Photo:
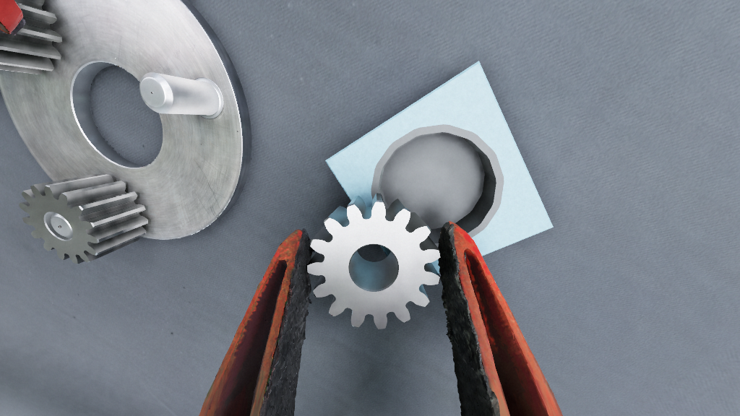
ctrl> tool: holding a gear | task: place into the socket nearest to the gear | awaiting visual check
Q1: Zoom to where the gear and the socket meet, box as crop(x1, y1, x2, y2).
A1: crop(260, 96, 580, 416)
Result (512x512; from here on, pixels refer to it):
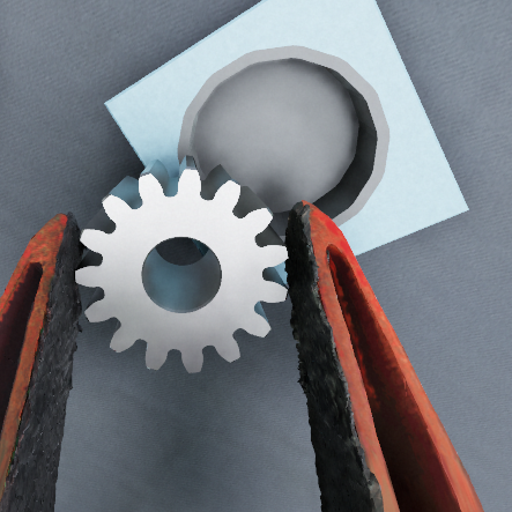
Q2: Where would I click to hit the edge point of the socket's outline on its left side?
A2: [187, 149]
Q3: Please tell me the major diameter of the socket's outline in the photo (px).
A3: 190 px
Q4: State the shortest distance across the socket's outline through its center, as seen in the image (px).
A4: 175 px
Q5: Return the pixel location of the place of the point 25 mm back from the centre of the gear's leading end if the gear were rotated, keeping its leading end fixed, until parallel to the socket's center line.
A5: [165, 296]
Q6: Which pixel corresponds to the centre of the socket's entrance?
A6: [279, 153]
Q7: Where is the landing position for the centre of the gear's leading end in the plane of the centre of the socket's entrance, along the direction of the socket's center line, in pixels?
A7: [185, 226]
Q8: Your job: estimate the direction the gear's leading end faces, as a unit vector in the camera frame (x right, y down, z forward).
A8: [0.02, -0.15, 0.99]
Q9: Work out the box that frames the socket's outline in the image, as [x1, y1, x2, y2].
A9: [188, 59, 376, 236]
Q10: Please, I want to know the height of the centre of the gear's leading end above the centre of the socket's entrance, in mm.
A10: 6.3 mm
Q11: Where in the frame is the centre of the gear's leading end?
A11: [182, 237]
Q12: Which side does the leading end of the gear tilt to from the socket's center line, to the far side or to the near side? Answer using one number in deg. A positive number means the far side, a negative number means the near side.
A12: 11
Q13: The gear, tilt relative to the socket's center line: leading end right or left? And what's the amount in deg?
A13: left, 7°
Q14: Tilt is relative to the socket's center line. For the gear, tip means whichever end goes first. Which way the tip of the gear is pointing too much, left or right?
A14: It points too much to the left.
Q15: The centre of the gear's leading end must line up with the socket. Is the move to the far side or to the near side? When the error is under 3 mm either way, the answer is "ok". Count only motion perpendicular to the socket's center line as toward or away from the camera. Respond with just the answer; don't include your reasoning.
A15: near side
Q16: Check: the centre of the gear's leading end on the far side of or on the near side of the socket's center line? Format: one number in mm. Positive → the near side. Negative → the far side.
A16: -21.6
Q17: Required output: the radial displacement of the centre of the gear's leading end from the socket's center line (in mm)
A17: 31.6 mm
